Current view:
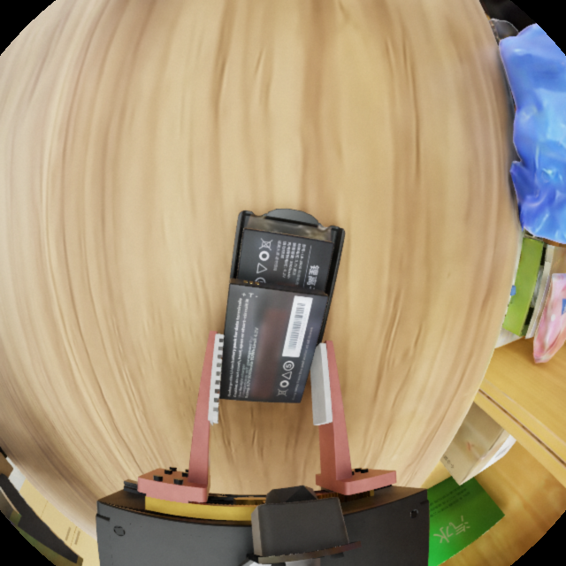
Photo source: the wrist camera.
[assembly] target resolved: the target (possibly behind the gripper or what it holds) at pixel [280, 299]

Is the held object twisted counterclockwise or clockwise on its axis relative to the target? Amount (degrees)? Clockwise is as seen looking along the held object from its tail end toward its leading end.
clockwise, 1°
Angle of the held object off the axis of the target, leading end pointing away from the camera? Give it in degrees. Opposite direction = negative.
0
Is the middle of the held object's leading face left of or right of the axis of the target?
left
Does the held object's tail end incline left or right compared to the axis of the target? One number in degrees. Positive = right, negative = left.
0
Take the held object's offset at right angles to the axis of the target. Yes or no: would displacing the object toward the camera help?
Yes
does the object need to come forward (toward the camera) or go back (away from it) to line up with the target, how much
forward, 21 mm
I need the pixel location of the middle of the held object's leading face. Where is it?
(267, 343)
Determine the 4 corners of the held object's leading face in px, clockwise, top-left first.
(230, 277), (323, 289), (297, 393), (219, 388)
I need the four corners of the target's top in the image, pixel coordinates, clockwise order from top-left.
(243, 227), (335, 242), (310, 356), (228, 351)
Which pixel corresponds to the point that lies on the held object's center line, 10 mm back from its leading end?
(269, 353)
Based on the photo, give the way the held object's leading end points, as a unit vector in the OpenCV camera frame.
[-0.16, -0.26, 0.95]
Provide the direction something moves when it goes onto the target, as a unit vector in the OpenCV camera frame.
[-0.17, -0.26, 0.95]
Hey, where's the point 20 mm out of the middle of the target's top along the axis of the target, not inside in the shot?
(287, 313)
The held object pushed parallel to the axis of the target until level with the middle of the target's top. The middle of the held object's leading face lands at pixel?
(266, 339)
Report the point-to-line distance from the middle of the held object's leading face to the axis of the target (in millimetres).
25 mm
